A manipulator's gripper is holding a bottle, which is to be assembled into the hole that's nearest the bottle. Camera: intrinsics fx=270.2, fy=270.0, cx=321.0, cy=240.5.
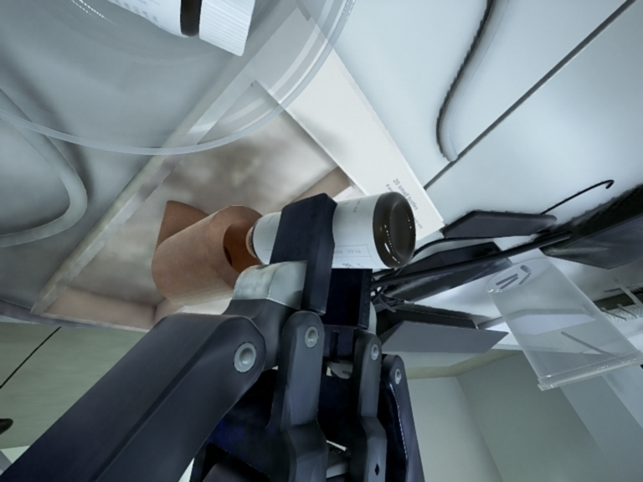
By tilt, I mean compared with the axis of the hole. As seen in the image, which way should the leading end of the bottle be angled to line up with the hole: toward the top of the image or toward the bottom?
bottom
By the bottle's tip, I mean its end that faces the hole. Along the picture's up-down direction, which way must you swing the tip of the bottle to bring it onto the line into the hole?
Downward
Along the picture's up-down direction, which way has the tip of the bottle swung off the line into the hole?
Upward
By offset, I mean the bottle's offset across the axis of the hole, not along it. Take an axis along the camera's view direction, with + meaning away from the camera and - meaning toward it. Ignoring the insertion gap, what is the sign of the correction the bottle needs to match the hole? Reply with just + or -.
+
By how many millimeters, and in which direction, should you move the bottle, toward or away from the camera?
3.3 mm away from the camera
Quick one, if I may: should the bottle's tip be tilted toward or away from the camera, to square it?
Toward
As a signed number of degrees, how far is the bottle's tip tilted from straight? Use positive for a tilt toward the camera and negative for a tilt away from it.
-7°
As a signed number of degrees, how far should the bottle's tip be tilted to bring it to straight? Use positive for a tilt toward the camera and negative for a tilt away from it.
+7°
